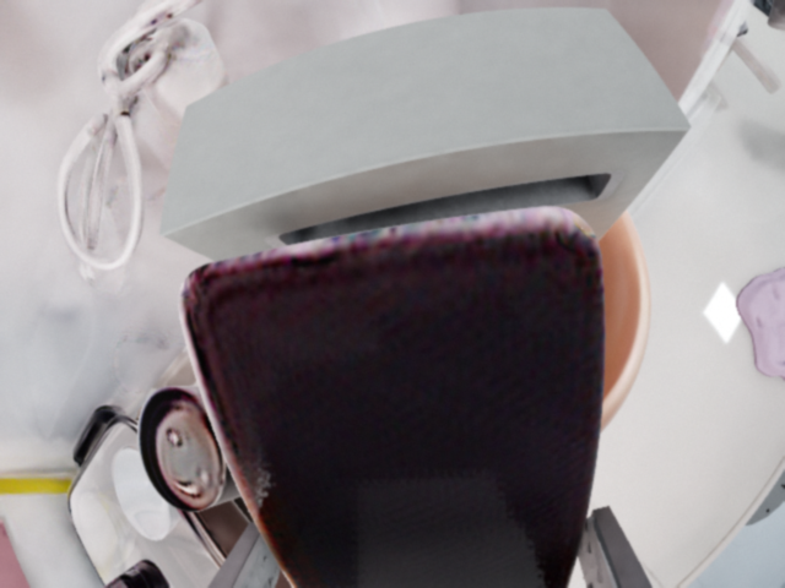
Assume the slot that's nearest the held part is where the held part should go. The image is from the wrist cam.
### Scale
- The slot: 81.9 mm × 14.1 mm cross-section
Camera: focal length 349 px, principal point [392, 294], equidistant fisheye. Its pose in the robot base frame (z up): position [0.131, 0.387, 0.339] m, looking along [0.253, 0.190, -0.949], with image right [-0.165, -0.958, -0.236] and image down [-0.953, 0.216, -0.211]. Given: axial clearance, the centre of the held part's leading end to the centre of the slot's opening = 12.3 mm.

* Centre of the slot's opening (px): [446, 211]
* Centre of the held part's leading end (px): [360, 231]
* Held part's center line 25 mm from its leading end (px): [385, 374]
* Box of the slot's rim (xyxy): [274, 172, 614, 254]
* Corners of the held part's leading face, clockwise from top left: [181, 268], [207, 264], [573, 200], [555, 204]
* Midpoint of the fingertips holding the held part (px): [423, 554]
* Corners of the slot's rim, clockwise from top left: [274, 236], [614, 172], [597, 199], [300, 254]
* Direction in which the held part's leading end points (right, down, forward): [-0.16, -0.98, -0.15]
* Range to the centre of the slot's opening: 8.3 cm
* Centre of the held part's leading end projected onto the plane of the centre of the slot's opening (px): [354, 170]
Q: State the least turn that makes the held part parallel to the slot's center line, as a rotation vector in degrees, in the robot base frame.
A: [1, 23, 3]
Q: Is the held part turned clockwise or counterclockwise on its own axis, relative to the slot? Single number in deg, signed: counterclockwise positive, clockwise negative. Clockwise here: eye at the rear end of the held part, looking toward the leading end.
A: -3
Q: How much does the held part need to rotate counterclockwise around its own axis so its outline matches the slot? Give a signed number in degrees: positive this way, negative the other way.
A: +3
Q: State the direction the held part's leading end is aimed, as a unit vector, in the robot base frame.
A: [0.92, -0.08, 0.39]
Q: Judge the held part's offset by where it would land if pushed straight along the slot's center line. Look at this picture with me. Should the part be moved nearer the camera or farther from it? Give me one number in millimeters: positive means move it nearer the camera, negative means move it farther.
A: -22.4 mm
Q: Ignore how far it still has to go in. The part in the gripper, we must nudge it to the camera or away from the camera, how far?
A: Away from the camera, 22.4 mm.
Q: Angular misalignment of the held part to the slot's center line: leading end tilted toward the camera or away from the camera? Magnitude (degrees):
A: Toward, 23 degrees
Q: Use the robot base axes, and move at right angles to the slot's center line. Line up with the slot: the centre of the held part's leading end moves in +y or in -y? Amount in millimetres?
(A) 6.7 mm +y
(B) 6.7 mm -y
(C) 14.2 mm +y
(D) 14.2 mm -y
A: D
